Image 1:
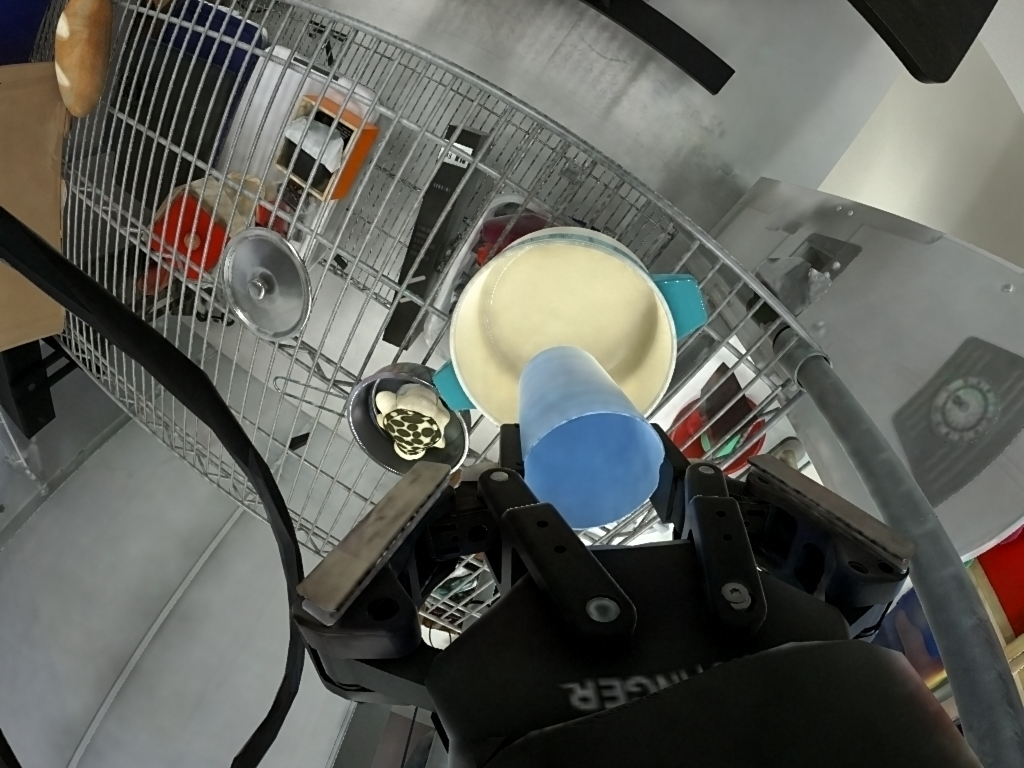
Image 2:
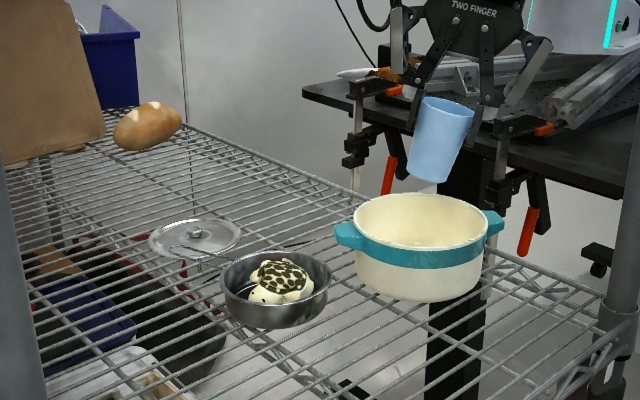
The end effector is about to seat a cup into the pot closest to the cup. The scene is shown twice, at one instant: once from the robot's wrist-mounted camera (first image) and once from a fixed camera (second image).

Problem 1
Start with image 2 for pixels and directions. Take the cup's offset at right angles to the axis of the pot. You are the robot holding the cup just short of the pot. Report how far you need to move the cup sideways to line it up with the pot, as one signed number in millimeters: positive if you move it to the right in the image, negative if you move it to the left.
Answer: -3 mm
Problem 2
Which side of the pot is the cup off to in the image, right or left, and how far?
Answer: Right, 3 mm
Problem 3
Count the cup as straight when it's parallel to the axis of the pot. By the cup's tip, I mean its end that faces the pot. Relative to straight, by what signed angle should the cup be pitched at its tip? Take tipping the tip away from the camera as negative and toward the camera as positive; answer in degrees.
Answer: -2°
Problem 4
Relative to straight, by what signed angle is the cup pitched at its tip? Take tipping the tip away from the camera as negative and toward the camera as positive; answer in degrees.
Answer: +2°
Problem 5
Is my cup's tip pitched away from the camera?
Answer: No.
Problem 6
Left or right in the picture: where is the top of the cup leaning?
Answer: Right
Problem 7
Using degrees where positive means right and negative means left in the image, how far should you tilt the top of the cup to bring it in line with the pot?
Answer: -14°
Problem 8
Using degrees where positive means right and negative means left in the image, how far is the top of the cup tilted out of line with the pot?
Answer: 14°
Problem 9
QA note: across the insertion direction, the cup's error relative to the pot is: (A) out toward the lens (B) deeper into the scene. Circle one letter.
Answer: B
